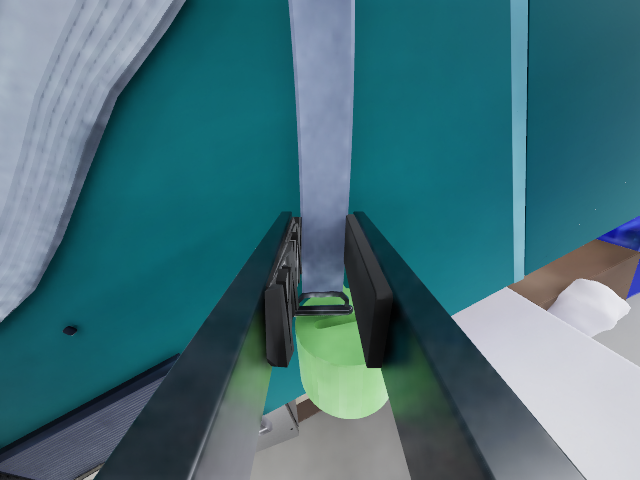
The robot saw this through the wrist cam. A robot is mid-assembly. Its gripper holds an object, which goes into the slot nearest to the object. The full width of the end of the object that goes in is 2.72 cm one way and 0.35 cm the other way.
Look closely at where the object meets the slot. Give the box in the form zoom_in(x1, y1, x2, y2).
zoom_in(180, 100, 460, 380)
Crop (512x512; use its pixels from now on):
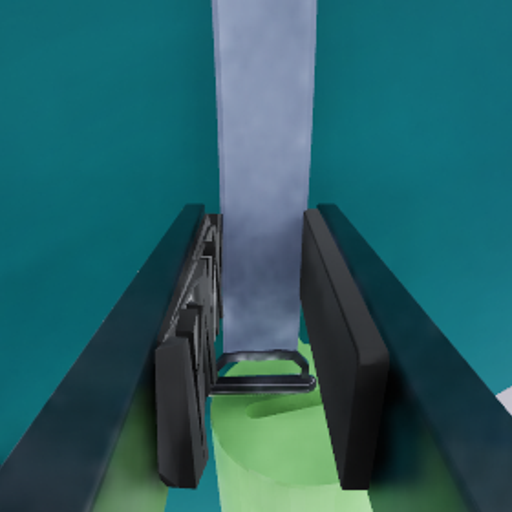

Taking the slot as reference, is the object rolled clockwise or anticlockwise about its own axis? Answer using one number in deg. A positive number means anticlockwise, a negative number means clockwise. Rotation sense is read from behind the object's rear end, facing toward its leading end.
-13

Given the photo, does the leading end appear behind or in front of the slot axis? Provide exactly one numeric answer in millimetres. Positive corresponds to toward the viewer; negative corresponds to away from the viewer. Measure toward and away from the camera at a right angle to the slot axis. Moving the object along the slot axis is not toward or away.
+1

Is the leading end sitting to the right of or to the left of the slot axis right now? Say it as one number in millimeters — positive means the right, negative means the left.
-11

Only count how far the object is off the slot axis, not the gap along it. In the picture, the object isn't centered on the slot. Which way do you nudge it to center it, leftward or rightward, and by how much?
Rightward, 11 mm

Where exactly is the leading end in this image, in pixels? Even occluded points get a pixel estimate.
[259, 393]

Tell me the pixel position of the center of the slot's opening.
[304, 400]

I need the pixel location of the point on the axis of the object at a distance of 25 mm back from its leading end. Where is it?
[254, 301]

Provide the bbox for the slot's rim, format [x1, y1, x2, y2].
[246, 384, 359, 418]

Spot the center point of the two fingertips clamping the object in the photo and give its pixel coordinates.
[260, 251]

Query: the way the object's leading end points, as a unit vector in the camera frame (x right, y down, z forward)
[0.04, 0.91, 0.40]

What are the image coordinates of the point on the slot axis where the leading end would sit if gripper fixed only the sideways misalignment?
[304, 390]

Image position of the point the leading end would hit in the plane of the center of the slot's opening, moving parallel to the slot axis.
[259, 402]

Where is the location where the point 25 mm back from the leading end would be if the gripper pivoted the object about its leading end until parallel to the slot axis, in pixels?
[254, 302]
